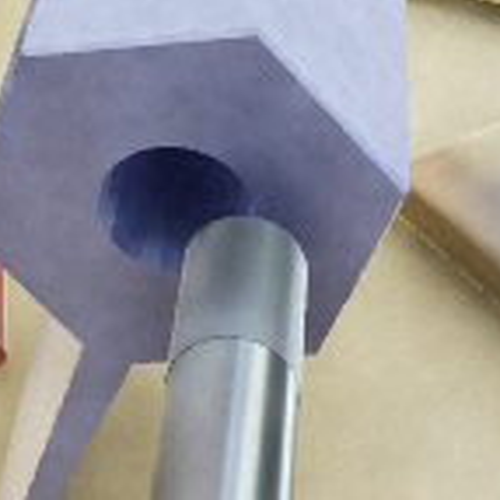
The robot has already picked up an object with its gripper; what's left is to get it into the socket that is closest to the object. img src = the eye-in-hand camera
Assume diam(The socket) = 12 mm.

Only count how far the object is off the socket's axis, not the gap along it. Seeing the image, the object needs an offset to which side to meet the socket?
The left
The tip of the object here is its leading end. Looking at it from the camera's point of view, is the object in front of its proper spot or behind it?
behind
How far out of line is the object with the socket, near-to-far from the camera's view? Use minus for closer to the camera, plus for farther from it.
+2 mm
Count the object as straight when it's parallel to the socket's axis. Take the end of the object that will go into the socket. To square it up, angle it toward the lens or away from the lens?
Toward the lens
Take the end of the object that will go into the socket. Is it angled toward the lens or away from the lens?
Away from the lens
